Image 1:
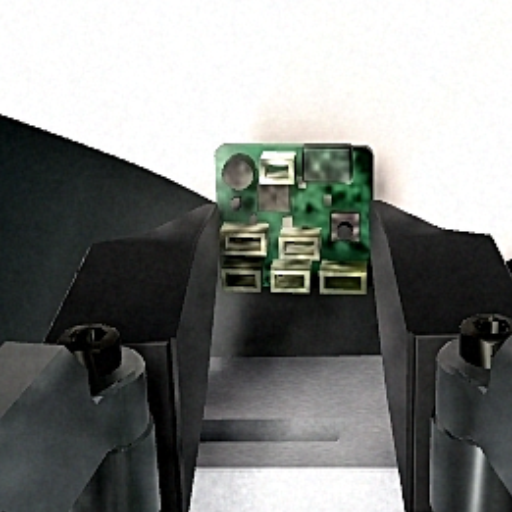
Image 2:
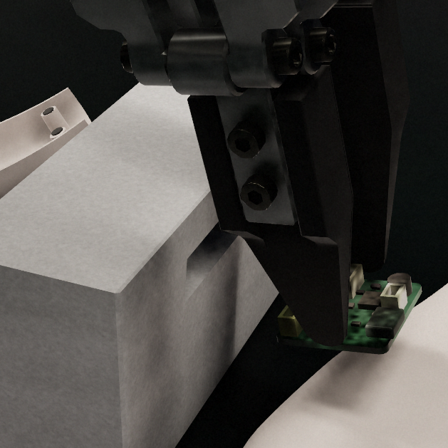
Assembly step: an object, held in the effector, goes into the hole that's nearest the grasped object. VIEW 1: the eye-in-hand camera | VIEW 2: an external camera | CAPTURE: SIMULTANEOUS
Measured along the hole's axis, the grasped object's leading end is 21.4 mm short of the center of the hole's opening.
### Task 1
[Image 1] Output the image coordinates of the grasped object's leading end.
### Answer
[295, 290]
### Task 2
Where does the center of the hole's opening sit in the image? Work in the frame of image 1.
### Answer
[255, 430]
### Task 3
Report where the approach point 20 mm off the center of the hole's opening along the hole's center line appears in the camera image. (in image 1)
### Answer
[249, 305]
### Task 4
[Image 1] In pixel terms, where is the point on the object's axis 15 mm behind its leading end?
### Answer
[293, 200]
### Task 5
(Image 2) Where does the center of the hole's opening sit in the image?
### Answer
[212, 248]
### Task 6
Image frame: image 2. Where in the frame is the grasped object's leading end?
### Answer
[296, 299]
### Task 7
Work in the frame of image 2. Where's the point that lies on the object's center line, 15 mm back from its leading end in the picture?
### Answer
[365, 305]
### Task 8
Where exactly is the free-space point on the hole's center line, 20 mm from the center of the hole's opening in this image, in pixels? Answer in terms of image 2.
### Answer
[301, 268]
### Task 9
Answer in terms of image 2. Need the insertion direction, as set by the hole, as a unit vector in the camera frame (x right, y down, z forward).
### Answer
[-0.94, -0.20, 0.28]
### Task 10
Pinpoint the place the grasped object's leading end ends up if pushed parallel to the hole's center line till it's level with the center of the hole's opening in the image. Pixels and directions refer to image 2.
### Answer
[199, 276]
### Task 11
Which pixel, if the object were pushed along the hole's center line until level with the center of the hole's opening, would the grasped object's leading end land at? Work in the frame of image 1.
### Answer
[301, 422]
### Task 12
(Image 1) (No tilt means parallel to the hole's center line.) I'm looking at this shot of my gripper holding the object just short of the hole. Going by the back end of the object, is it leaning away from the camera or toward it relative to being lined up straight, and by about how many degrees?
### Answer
Toward the camera, 12°
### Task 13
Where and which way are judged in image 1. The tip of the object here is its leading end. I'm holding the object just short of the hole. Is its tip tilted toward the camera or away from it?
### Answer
Away from the camera.
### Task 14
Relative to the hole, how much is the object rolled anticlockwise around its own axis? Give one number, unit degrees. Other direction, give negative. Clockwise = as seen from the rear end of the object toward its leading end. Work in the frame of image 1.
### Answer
0
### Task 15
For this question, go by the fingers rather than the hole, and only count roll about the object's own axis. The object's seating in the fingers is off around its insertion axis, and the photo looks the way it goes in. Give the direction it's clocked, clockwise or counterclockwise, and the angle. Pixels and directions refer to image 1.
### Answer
clockwise, 7°
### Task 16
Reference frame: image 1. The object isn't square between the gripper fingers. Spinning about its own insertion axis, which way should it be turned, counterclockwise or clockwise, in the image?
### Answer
counterclockwise
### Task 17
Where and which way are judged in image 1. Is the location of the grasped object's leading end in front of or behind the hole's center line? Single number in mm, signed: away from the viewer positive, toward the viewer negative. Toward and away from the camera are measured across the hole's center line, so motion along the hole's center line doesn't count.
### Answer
2.0
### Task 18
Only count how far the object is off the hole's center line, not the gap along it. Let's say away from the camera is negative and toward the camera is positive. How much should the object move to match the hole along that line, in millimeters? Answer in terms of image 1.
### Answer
+2.0 mm
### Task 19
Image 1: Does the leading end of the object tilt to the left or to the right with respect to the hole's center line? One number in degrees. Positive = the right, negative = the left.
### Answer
-1
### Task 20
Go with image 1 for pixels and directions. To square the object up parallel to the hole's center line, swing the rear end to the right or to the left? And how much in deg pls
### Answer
1° left
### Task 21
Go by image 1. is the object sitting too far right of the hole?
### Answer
yes
